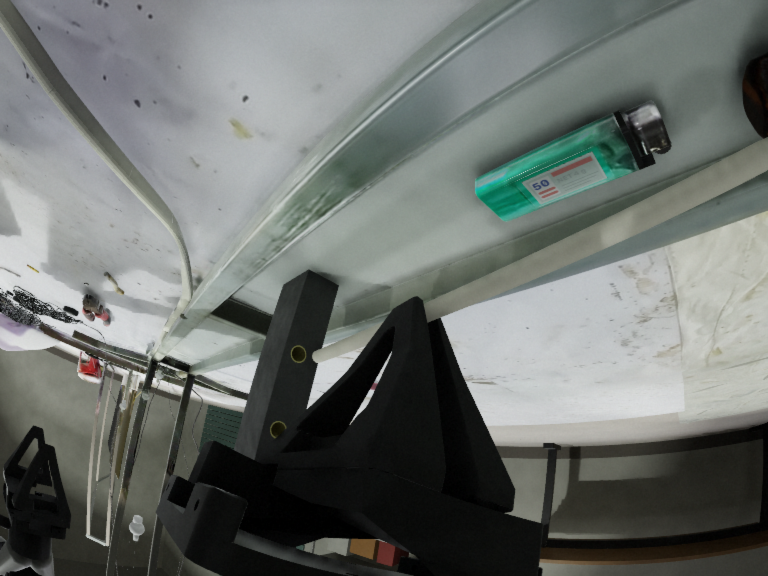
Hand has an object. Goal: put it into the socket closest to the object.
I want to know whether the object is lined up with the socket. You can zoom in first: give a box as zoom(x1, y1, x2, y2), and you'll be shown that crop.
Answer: zoom(260, 320, 360, 420)
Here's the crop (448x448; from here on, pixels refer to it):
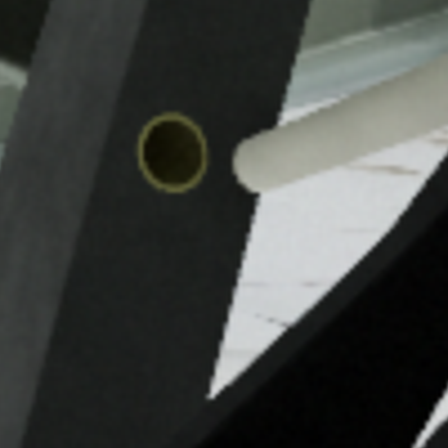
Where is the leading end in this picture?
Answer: (257, 165)
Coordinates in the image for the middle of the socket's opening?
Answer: (173, 153)
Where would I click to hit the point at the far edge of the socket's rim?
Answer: (202, 147)
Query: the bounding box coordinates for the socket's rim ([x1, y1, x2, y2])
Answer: [143, 119, 202, 186]
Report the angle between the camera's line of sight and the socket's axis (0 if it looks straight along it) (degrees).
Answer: 27
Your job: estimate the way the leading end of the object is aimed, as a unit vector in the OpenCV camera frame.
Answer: [-0.60, 0.33, 0.73]
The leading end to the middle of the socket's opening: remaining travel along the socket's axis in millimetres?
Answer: 29.7 mm
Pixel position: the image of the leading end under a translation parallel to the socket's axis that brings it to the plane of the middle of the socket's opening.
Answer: (154, 183)
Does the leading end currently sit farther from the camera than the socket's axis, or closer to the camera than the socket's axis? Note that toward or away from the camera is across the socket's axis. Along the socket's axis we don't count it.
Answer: closer
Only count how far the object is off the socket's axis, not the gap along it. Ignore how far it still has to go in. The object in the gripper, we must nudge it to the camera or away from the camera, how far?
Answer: Away from the camera, 3.9 mm.
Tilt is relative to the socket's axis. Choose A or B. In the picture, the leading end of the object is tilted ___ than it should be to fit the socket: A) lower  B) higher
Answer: A
